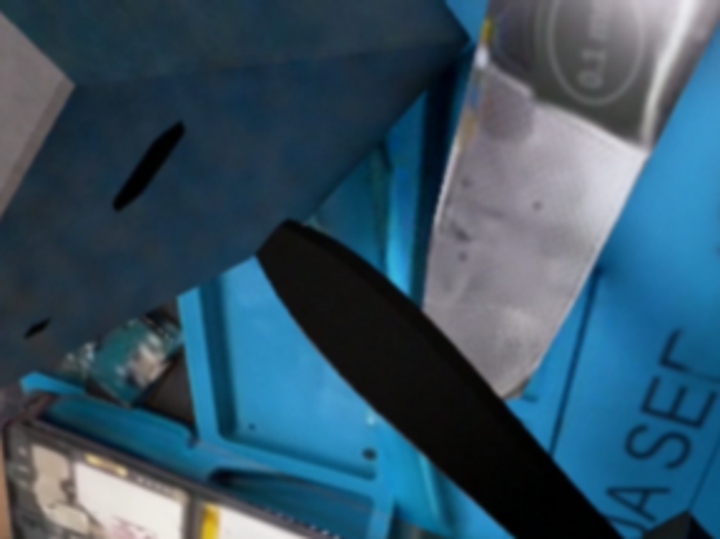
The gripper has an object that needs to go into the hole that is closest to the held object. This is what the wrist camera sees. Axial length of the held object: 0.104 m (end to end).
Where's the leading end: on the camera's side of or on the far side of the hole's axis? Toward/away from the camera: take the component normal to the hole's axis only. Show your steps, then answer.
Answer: Leading end at (273, 236), hole at (147, 168)
Gap along the axis ≈ 11.9 mm
Pushed straight in, it lands at (151, 113)
Its miss has a component of 40.3 px towards the camera
Scale that way ≈ 4.64 px/mm
Offset = 40.3 / 4.64 = 8.7 mm
=> Camera's side

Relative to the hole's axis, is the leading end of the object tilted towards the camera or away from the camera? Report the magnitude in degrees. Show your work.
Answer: Leading end at (273, 236)
30 mm back along its center line: (508, 477)
If it were straight, that would be at (507, 472)
The difference has a component of 5.3 px towards the camera
At about 2.72 px/mm, that's 5.3 / 2.72 = 1.9 mm
Its back end leans asin(1.9 / 30) = 4° that way, so its leading end points away from the camera
=> 4° away
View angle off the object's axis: 77°
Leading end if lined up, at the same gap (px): (256, 273)
